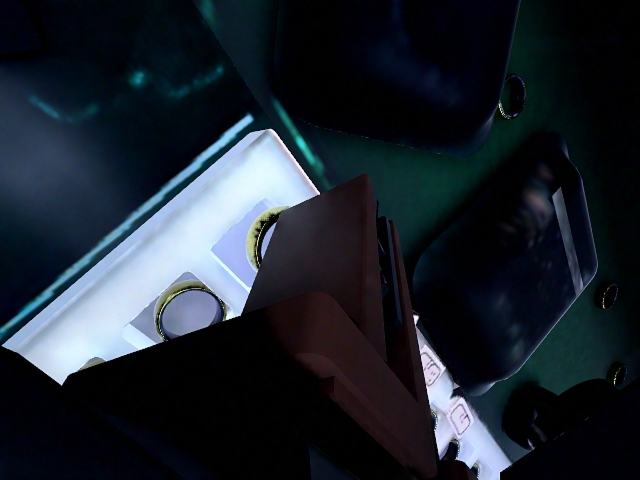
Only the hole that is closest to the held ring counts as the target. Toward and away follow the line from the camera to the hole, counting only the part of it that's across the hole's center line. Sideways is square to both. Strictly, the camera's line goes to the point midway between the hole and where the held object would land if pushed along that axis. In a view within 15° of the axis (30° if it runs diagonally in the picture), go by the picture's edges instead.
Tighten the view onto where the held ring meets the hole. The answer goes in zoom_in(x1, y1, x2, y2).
zoom_in(150, 120, 370, 340)
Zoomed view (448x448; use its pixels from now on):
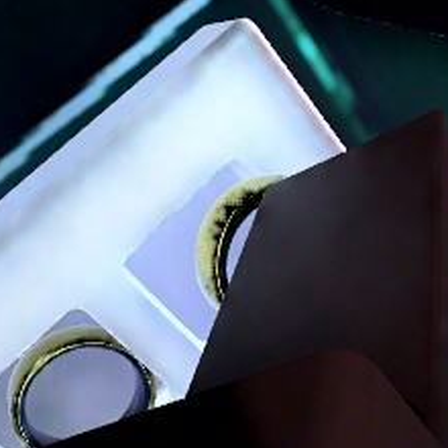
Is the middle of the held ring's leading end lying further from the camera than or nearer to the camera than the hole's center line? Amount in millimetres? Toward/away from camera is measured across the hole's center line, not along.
3.6 mm nearer
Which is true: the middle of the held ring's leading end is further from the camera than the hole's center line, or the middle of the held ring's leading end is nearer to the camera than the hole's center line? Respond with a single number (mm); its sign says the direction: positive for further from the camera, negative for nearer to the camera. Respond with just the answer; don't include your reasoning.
-3.6
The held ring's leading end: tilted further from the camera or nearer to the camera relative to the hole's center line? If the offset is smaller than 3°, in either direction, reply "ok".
nearer
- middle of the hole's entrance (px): (232,264)
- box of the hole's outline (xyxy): [117, 151, 331, 371]
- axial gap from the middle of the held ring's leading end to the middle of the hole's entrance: 15.9 mm
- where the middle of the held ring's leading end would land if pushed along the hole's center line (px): (230,230)
